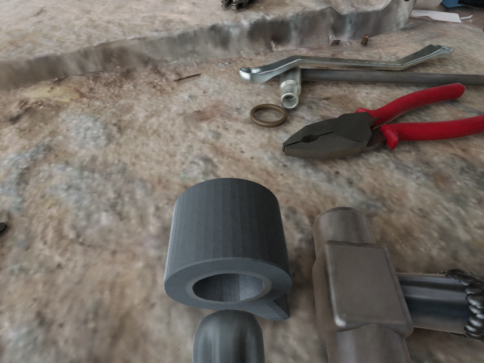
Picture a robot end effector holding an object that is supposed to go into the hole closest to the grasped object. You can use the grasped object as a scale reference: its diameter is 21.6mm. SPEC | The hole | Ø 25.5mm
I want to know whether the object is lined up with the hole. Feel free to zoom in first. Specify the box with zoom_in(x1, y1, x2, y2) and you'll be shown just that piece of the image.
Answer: zoom_in(170, 233, 300, 363)
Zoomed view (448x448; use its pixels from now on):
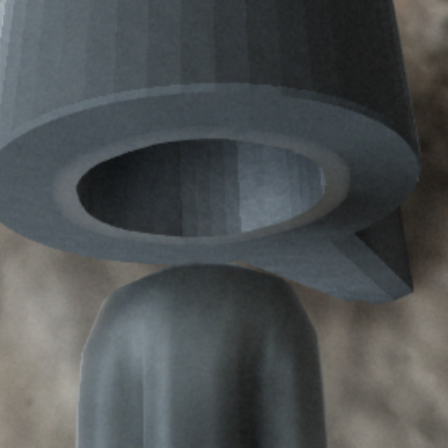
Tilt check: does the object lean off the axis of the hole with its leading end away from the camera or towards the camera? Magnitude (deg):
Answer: away, 1 deg
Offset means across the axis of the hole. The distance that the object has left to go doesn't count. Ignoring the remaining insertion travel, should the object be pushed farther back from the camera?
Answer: Yes.
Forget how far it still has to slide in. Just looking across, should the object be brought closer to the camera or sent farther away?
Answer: farther away
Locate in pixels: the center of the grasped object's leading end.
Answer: [198, 280]
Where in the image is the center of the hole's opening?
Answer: [202, 192]
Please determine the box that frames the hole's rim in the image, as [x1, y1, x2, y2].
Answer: [75, 138, 325, 237]
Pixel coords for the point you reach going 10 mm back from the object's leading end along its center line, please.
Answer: [203, 403]
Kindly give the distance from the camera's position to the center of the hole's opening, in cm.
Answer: 10.4 cm
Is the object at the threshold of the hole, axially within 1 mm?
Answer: no
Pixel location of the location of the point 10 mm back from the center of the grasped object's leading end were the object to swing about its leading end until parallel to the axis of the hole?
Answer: [201, 403]
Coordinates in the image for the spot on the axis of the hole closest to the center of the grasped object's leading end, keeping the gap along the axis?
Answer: [204, 289]
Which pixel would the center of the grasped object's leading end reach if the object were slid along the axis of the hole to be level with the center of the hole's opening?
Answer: [197, 182]
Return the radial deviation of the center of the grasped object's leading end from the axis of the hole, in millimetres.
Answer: 2.7 mm
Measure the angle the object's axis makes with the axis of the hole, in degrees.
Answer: 2 deg
